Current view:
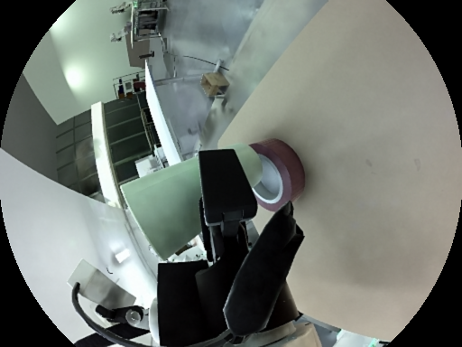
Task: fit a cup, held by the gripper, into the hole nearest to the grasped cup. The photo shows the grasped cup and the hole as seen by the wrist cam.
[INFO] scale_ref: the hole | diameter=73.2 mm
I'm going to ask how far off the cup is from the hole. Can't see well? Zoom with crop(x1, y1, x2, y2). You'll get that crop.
crop(100, 40, 340, 280)
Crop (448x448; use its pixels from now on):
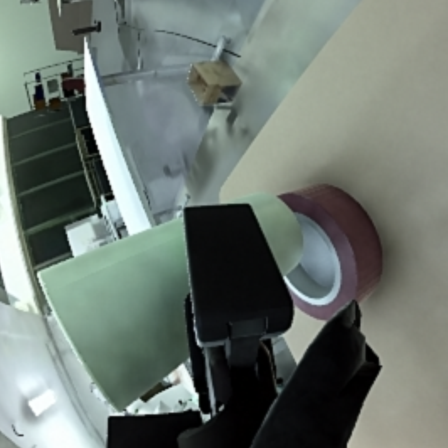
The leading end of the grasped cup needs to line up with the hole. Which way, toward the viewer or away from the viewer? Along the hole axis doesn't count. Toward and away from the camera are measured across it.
away
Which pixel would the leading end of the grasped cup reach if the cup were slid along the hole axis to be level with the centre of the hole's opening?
(294, 222)
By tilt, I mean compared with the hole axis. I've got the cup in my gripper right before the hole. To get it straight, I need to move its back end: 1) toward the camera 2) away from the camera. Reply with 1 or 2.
2
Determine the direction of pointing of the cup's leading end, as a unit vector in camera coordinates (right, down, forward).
[0.71, -0.41, 0.58]
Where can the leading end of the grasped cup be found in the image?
(270, 232)
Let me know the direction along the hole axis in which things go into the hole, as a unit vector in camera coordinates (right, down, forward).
[0.82, -0.35, 0.45]
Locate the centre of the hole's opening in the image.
(302, 260)
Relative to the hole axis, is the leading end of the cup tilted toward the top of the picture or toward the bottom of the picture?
up
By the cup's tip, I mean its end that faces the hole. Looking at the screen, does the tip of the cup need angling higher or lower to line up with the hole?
Lower
